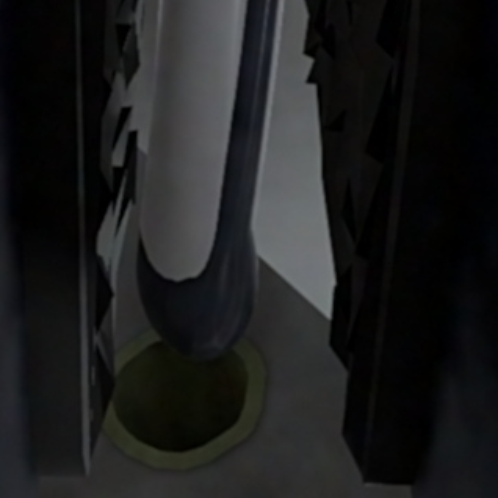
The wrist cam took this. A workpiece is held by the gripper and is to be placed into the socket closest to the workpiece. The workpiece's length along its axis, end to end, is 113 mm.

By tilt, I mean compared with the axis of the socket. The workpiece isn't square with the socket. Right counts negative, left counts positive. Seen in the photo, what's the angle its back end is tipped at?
-11°

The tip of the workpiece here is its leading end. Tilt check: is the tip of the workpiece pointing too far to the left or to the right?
left

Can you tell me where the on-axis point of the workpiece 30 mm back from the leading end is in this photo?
(210, 35)

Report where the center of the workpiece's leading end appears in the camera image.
(193, 323)

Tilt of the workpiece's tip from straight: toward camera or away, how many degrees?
Away, 7°

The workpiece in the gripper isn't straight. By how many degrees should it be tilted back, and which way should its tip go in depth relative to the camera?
7°, tip toward the camera

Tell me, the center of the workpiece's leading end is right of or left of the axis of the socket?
right

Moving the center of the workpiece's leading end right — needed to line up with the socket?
no

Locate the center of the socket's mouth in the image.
(180, 390)

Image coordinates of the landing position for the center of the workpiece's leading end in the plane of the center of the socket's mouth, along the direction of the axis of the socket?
(207, 387)

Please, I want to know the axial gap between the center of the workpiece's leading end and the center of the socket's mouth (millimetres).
7.2 mm

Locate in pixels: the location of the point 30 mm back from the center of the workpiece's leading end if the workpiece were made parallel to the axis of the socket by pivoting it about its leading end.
(130, 21)

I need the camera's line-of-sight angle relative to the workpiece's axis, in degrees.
42 deg
